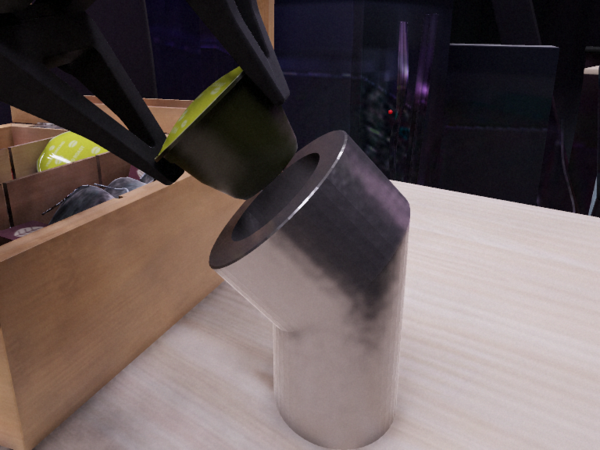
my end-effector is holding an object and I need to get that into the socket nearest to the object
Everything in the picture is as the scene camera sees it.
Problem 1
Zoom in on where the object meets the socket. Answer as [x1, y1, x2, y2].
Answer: [110, 80, 340, 310]
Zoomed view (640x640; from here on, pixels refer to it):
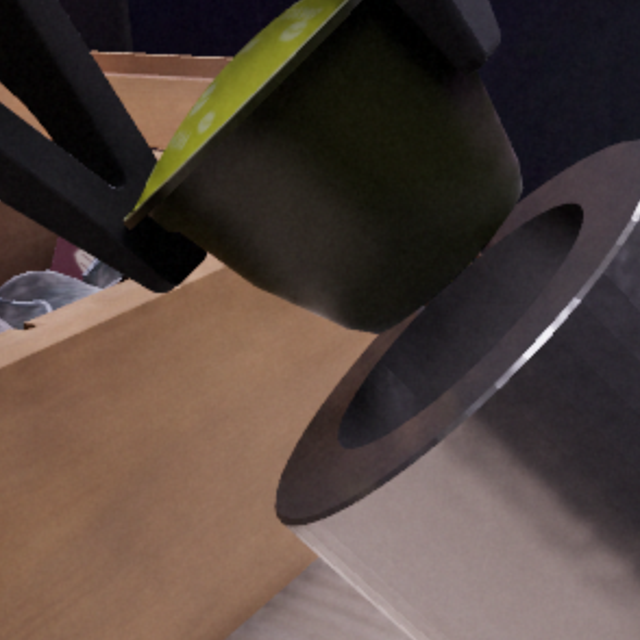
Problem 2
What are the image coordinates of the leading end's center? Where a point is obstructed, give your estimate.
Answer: (451, 262)
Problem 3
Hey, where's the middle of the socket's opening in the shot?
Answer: (457, 323)
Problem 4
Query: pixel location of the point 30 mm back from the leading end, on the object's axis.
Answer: (293, 104)
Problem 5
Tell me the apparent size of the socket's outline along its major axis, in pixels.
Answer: 339 px
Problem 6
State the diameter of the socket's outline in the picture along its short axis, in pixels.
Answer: 77 px
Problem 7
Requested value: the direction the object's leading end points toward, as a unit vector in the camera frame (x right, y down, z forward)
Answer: [0.68, 0.68, 0.28]
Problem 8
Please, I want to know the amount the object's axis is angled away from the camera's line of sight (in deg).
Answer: 80°
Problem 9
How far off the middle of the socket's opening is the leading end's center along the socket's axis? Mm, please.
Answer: 5.1 mm
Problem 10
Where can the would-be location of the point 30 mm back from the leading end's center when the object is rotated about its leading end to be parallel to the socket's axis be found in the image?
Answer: (293, 104)
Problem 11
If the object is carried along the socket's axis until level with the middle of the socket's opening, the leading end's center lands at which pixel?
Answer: (476, 288)
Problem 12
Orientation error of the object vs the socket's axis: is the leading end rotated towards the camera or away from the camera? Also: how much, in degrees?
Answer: Towards, 1°
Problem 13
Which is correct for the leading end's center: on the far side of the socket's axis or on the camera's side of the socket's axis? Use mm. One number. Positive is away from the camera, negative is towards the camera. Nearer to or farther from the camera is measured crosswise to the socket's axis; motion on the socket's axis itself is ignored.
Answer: 7.0
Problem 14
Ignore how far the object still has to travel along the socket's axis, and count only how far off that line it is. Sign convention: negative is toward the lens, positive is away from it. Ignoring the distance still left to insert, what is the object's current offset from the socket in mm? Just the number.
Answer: 7.0
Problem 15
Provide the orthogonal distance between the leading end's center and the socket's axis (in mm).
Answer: 8.7 mm
